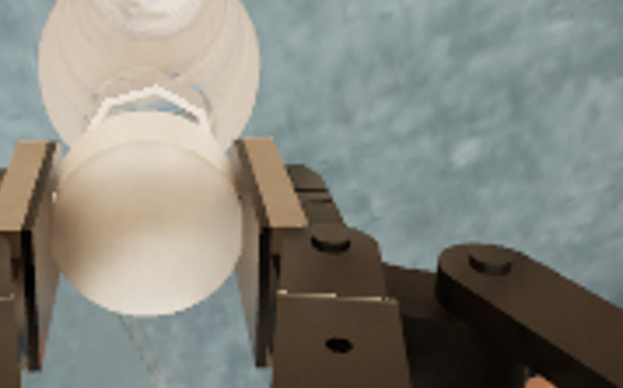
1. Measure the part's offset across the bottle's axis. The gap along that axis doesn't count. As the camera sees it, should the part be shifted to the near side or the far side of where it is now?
the near side
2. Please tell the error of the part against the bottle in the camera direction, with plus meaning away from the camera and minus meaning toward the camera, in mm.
+3.7 mm
